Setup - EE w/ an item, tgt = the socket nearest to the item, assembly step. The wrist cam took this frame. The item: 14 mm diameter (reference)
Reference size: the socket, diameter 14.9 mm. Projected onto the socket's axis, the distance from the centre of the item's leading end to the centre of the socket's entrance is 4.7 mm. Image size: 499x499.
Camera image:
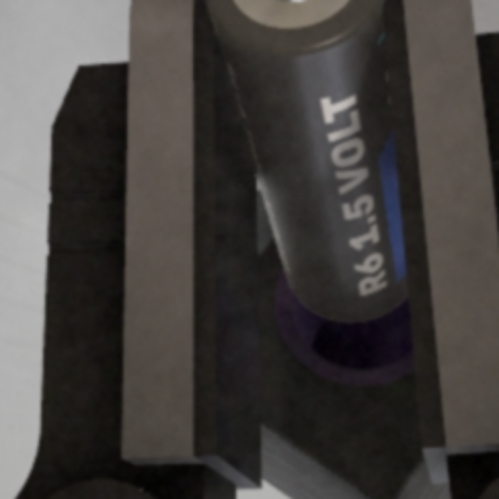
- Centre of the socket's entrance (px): [362, 299]
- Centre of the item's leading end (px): [353, 262]
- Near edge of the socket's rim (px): [374, 368]

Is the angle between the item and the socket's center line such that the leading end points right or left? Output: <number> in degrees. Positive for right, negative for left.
1
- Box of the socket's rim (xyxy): [291, 232, 434, 369]

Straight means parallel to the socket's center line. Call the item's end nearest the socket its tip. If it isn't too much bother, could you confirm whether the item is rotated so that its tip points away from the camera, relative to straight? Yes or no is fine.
No

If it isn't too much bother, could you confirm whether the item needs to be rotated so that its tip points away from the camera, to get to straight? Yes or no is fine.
Yes
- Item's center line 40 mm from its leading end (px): [307, 38]
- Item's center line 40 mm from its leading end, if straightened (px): [320, 84]
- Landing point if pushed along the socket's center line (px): [355, 278]

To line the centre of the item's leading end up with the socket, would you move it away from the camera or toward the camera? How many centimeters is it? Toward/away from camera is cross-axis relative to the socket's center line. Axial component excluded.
Toward, 0.2 cm

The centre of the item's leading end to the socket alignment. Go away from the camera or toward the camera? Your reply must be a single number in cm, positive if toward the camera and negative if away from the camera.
0.2
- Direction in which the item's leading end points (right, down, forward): [0.16, 0.56, 0.81]
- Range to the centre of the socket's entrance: 15.4 cm
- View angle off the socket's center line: 19 degrees
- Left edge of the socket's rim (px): [291, 311]
